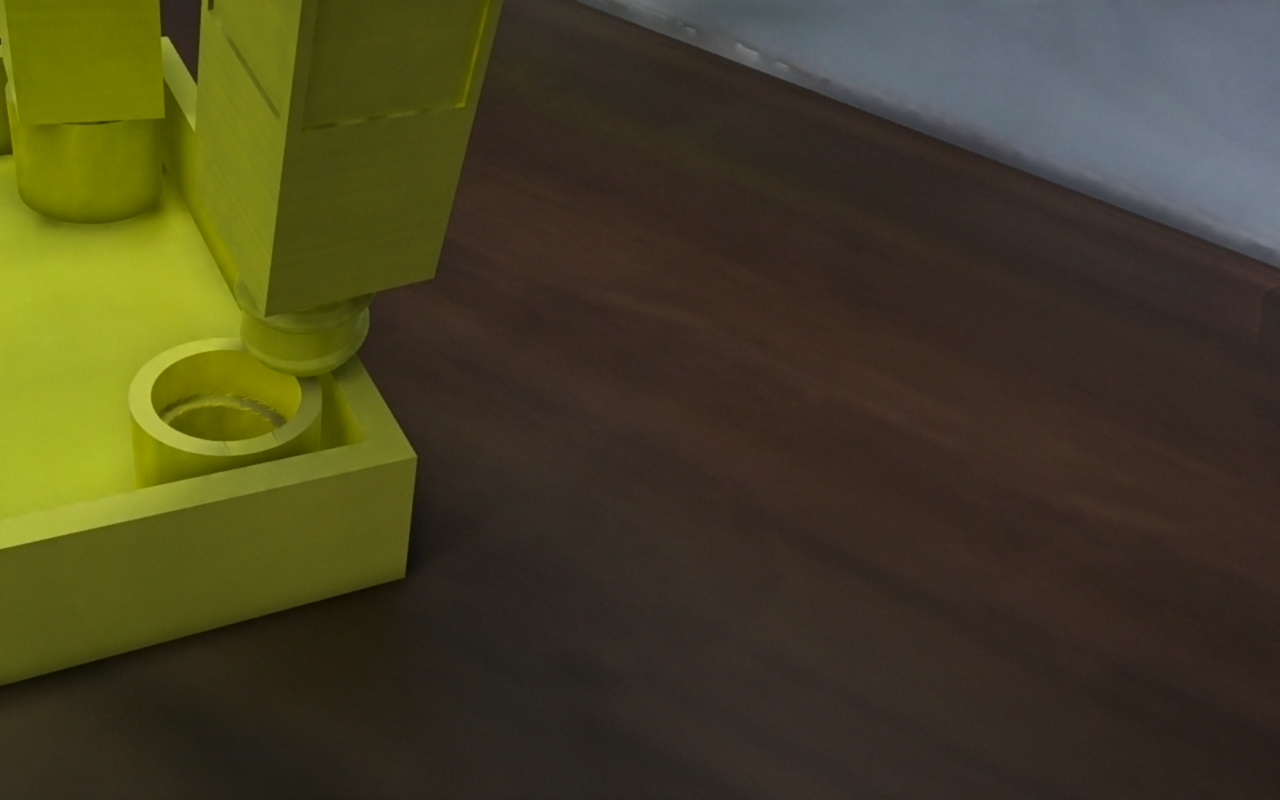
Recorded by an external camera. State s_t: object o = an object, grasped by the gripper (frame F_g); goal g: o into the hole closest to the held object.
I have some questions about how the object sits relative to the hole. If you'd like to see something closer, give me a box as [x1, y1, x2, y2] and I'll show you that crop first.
[0, 0, 620, 620]
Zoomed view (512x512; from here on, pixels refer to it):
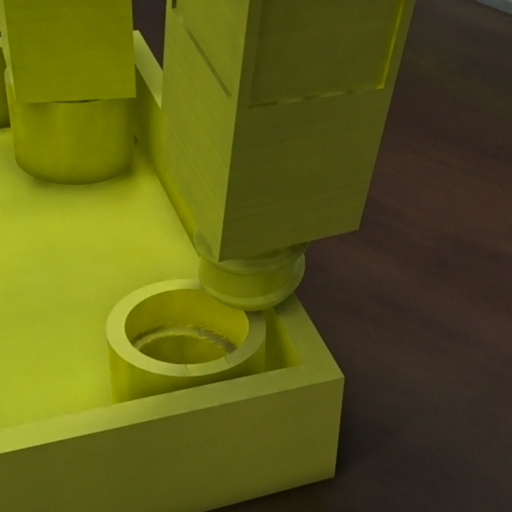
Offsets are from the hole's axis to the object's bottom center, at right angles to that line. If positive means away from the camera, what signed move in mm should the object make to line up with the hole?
-12 mm
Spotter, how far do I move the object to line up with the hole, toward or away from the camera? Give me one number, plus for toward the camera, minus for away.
+12 mm
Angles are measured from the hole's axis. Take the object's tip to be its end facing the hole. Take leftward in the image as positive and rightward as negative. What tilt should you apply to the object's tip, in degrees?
-4°
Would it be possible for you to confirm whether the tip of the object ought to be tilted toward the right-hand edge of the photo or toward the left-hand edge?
It ought to be tilted toward the right-hand edge.
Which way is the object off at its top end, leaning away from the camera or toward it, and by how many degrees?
Toward the camera, 11°
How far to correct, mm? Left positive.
12 mm
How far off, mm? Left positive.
-12 mm
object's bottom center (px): [246, 277]
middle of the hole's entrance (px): [187, 325]
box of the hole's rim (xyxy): [124, 289, 248, 364]
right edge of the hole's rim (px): [249, 325]
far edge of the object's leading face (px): [246, 242]
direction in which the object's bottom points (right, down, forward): [-0.29, 0.63, 0.72]
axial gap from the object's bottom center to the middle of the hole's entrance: 4 mm
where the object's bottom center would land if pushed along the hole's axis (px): [245, 291]
